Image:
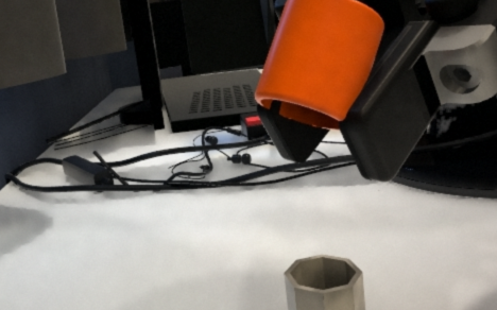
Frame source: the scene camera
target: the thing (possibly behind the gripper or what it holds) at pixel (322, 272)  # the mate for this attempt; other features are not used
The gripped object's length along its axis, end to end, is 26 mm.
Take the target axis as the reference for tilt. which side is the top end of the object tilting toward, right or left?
right

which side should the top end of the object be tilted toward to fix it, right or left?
left

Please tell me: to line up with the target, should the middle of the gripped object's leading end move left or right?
right

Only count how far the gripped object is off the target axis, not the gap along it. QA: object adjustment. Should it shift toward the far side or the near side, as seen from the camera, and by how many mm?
Near side, 1.9 mm

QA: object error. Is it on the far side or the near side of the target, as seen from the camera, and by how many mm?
Far side, 1.9 mm

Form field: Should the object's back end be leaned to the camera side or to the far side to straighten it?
The back end should be leaned 24° to the camera side.
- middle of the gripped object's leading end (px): (301, 114)
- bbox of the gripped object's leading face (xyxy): [253, 96, 352, 131]
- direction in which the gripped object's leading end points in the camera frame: [-0.33, 0.94, -0.11]
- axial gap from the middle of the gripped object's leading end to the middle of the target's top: 40.7 mm
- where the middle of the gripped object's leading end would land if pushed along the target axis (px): (316, 268)
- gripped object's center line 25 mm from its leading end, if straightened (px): (291, 8)
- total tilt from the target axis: 33 degrees
